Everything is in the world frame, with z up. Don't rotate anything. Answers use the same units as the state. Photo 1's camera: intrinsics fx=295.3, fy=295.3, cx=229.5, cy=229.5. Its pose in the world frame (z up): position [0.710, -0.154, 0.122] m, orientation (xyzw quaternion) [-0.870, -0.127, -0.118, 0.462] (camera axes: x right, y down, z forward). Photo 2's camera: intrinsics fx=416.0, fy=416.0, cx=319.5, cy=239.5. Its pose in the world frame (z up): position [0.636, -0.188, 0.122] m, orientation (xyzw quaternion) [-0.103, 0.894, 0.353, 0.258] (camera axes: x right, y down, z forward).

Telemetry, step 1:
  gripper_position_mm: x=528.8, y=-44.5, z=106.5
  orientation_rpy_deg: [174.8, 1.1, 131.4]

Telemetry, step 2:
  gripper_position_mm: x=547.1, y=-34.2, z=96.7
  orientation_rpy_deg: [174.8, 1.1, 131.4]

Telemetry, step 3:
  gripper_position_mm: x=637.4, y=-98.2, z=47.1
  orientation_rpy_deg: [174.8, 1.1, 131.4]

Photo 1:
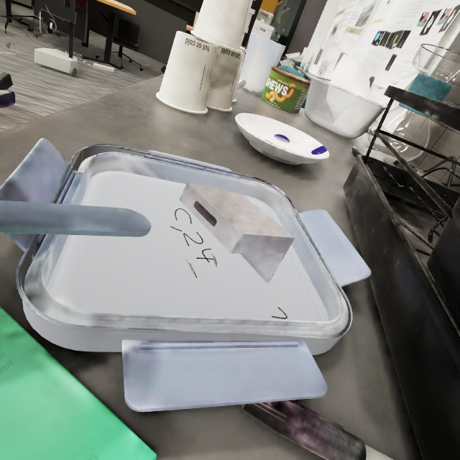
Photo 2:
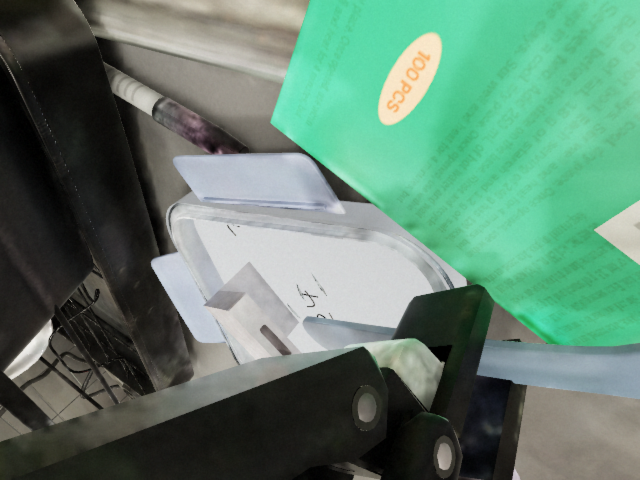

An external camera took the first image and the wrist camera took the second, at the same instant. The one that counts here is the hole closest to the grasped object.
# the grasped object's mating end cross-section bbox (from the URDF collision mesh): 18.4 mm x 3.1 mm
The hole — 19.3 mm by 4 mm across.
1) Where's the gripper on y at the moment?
-98.2 mm
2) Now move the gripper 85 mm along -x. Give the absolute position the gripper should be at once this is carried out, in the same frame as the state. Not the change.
x=552.4, y=-98.2, z=47.1
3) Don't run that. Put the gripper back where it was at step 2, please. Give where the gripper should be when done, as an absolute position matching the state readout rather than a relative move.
x=547.1, y=-34.2, z=96.7
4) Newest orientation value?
[174.8, 1.1, 131.4]
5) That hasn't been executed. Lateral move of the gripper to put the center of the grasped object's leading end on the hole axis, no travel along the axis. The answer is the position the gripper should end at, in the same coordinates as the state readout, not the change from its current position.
x=635.6, y=-94.3, z=52.8
